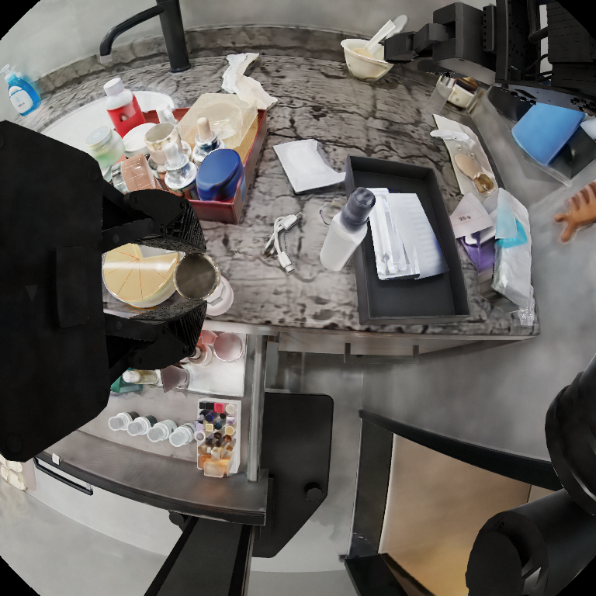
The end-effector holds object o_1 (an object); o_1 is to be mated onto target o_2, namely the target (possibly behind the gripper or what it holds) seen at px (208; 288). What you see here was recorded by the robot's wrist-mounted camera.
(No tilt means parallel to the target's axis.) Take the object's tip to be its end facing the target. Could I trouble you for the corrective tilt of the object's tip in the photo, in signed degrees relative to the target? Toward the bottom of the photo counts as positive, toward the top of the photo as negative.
+21.0°
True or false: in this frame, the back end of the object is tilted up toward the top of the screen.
False
